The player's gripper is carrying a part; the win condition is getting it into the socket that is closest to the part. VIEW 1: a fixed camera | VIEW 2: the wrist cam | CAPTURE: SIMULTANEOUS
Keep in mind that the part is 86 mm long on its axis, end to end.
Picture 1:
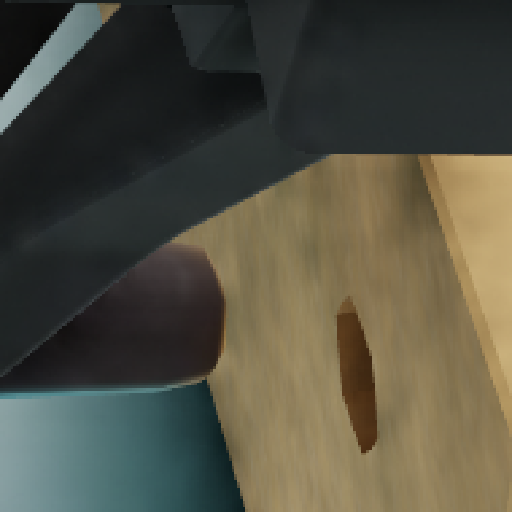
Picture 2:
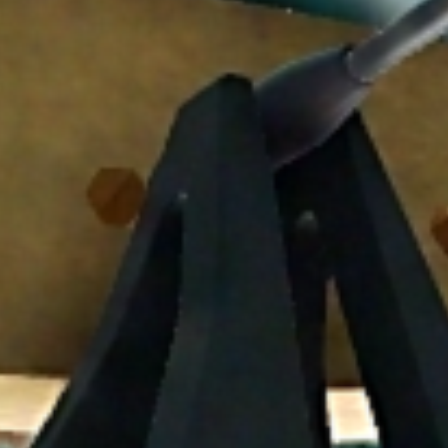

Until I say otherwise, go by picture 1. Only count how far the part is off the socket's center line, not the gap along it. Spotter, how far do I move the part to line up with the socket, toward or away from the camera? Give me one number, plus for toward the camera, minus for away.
+3 mm
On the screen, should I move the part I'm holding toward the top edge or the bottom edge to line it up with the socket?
bottom
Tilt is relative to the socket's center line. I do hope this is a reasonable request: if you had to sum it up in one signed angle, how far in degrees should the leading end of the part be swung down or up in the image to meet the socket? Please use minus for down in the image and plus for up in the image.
+6°
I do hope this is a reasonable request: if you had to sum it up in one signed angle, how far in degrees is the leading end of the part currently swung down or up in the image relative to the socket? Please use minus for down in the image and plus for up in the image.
-6°
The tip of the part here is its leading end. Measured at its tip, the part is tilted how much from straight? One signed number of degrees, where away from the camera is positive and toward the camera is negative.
+5°
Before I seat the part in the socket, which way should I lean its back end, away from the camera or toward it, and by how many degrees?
Away from the camera, by 5 degrees.
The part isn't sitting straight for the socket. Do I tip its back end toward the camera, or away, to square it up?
Away
